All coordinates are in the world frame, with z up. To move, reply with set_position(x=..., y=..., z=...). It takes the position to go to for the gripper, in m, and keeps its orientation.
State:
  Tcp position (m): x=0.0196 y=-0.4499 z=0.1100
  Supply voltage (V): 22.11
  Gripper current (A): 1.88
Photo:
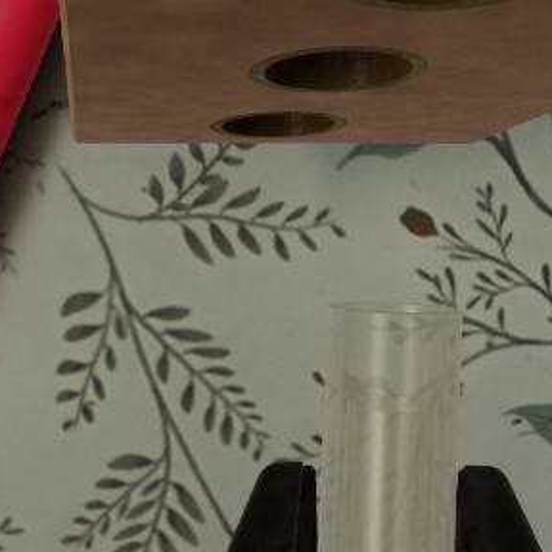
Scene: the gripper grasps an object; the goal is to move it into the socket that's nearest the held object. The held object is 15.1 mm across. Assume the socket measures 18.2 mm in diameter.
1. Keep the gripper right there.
set_position(x=0.0196, y=-0.4499, z=0.1100)

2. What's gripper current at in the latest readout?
1.88 A
